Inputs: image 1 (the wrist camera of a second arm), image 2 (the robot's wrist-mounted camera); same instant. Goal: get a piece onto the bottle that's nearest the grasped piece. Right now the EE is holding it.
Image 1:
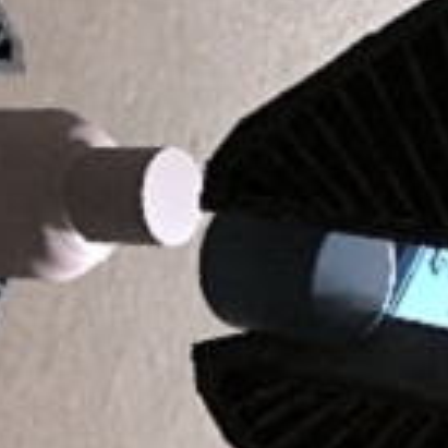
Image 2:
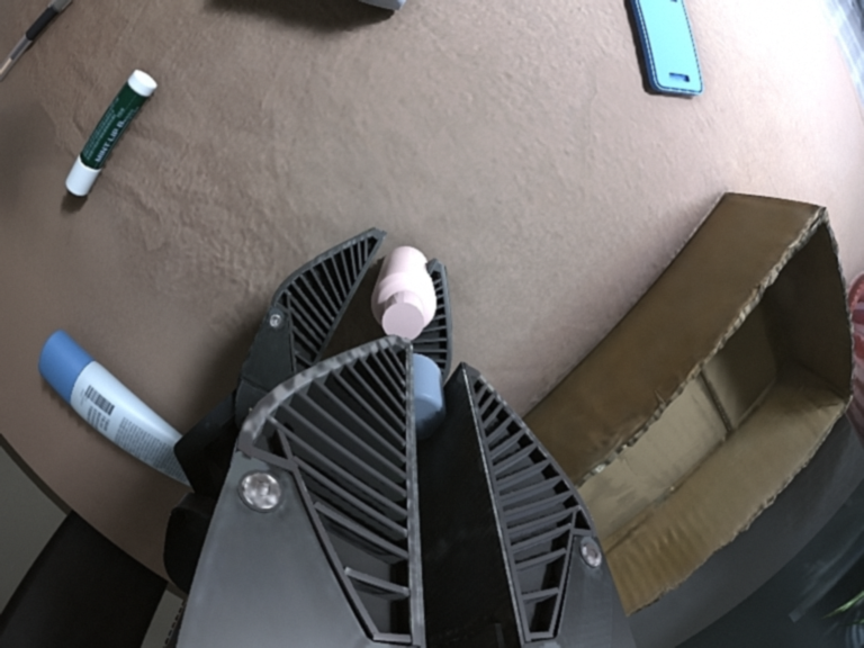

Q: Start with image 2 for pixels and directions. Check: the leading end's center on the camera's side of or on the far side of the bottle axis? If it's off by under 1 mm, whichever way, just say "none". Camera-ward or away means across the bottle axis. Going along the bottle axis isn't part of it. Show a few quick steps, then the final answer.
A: Image 2: leading end at [410, 376], bottle at [403, 322]
Image 1: leading end at [245, 258], bottle at [174, 196]
Let g be the gap along the axis, d the offset away from image 2's camera, and s the offset to the right in image 2
s ≈ 2.3 mm
In image 2 it looks 13.3 mm out along the axis: 0.35 g + 0.94 d - 0.03 s = 13.3
In image 1 it looks 7.4 mm out along the axis: 0.79 g - 0.53 d + 0.31 s = 7.4
Solving: g = 14.4 mm, d = 8.9 mm
Final answer: Far side

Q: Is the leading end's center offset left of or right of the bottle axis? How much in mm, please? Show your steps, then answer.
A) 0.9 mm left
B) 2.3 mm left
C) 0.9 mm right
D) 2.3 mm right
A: Leading end at [410, 376], bottle at [403, 322]
Gap along the axis ≈ 14.4 mm
Pushed straight on, it lands at [410, 352]
Its miss has a component of 8.2 px right
Scale that way ≈ 3.6 px/mm
Offset = 8.2 / 3.6 = 2.3 mm
Final answer: D

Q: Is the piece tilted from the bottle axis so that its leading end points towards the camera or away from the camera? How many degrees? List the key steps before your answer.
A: Leading end at [410, 376]
10 mm back along its center line: [411, 404]
If it were straight, that would be at [410, 397]
The difference has a component of 6.5 px away from the camera
At about 3.72 px/mm, that's 6.5 / 3.72 = 1.7 mm
Its back end leans asin(1.7 / 10) = 10° that way, so its leading end points towards the camera
Final answer: 10° towards

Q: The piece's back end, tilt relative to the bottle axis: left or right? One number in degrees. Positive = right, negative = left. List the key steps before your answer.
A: Leading end at [410, 376]
10 mm back along its center line: [411, 404]
If it were straight, that would be at [410, 397]
The difference has a component of 0.8 px right
At about 4.43 px/mm, that's 0.8 / 4.43 = 0.2 mm
Its back end leans asin(0.2 / 10) = 1° that way, so its leading end points left
Final answer: 1

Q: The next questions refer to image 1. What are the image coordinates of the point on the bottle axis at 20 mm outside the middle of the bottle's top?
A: [322, 198]

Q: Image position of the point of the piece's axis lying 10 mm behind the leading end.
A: [316, 271]

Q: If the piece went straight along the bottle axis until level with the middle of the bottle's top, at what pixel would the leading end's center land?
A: [137, 254]
